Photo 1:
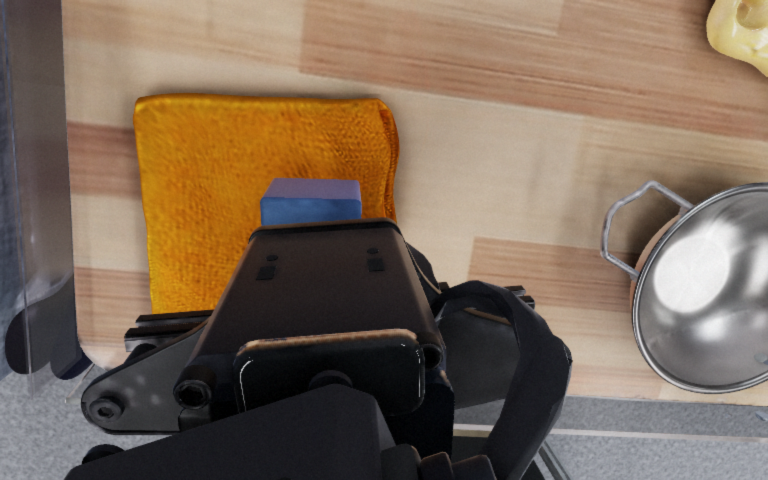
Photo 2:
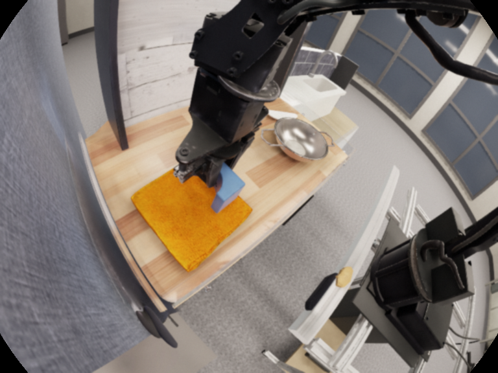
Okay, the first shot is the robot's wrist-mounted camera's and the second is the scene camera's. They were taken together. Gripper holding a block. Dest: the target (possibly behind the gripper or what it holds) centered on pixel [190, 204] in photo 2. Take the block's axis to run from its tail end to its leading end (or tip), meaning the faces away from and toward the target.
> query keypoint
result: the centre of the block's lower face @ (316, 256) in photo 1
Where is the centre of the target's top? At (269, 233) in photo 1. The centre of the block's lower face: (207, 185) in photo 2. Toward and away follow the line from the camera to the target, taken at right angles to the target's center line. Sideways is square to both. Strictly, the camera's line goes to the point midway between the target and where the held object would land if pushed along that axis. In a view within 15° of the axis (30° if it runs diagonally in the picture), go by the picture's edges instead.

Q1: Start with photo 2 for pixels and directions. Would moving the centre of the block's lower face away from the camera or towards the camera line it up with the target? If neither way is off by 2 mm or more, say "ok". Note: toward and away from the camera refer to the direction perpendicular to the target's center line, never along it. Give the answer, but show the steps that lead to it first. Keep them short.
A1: Photo 2: leading end at (207, 185), target at (190, 204)
Photo 1: leading end at (316, 256), target at (269, 233)
Let g be the gap along the axis, d the offset away from photo 2's camera, and s the offset to the right in photo 2
s ≈ 16.6 mm
In photo 2 it looks 20.0 mm out along the axis: 0.47 g + 0.88 d - 0.07 s = 20.0
In photo 1 it looks -1.4 mm out along the axis: 0.28 g - 0.94 d + 0.21 s = -1.4
Solving: g = 22.7 mm, d = 11.9 mm
So: Towards
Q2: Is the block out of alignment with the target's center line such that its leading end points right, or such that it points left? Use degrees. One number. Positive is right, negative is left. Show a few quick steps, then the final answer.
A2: Leading end at (207, 185)
10 mm back along its center line: (209, 180)
If it were straight, that would be at (208, 179)
The difference has a component of 0.6 px right
At about 1.0 px/mm, that's 0.6 / 1.0 = 0.6 mm
Its tail end leans asin(0.6 / 10) = 3° that way, so its leading end points left
So: -3
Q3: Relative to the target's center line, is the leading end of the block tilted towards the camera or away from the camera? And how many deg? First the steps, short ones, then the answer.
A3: Leading end at (207, 185)
10 mm back along its center line: (209, 180)
If it were straight, that would be at (208, 179)
The difference has a component of 0.4 px towards the camera
At about 0.82 px/mm, that's 0.4 / 0.82 = 0.5 mm
Its tail end leans asin(0.5 / 10) = 3° that way, so its leading end points away from the camera
So: 3° away
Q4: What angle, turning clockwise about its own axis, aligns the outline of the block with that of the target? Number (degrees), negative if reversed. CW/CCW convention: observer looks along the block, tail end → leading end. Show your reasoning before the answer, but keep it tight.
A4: Across its leading end, its midline runs from (190, 166) to (227, 206)
Matched to the target, that would run from (189, 166) to (227, 205)
So it's rolled about 2° clockwise
So: -2
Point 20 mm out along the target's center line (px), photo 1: (261, 246)
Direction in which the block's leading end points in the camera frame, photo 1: [-0.10, -0.33, 0.94]
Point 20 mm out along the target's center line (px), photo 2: (190, 194)
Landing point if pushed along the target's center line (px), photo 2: (206, 196)
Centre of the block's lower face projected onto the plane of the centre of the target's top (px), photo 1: (319, 241)
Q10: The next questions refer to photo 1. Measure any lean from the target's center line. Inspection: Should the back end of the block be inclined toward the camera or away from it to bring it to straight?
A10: The back end should be inclined 4° toward the camera.
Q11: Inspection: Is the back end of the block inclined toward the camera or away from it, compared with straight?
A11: The back end is inclined 4° away from the camera.
